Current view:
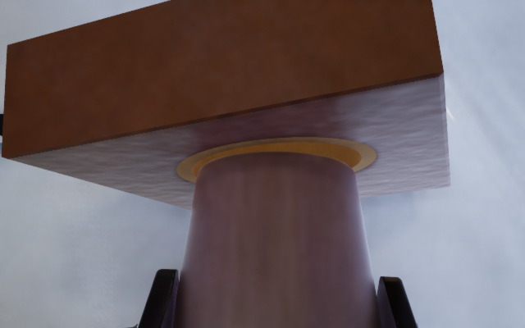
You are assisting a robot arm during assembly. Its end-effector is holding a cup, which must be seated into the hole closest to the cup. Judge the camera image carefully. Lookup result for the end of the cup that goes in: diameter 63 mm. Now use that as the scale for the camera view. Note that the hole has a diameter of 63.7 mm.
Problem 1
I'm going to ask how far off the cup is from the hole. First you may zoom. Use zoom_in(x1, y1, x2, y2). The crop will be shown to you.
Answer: zoom_in(120, 18, 430, 328)
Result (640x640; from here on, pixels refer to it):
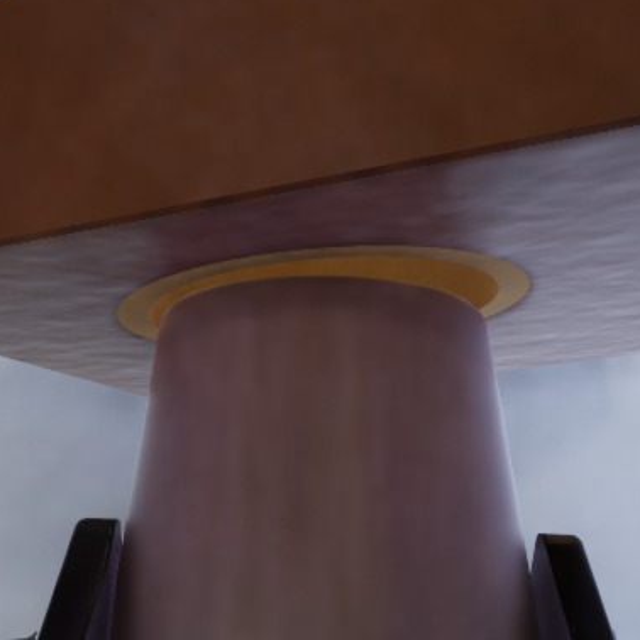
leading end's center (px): x=323, y=317
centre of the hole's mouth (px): x=323, y=307
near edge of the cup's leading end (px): x=319, y=270
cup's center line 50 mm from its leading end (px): x=321, y=612
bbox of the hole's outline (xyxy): [147, 256, 498, 345]
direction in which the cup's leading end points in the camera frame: [0.01, -0.96, 0.27]
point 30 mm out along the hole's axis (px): x=336, y=473
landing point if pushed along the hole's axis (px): x=321, y=300
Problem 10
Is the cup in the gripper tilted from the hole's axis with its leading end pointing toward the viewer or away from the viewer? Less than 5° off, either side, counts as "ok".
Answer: ok
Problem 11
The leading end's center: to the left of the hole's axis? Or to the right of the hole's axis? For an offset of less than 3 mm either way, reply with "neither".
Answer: neither
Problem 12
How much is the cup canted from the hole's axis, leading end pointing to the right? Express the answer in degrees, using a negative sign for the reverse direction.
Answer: 5
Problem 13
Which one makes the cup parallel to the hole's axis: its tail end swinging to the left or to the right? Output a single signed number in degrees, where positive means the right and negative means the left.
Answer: 5
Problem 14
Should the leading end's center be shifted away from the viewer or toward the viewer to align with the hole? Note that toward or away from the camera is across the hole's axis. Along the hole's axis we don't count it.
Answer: away
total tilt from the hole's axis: 5°
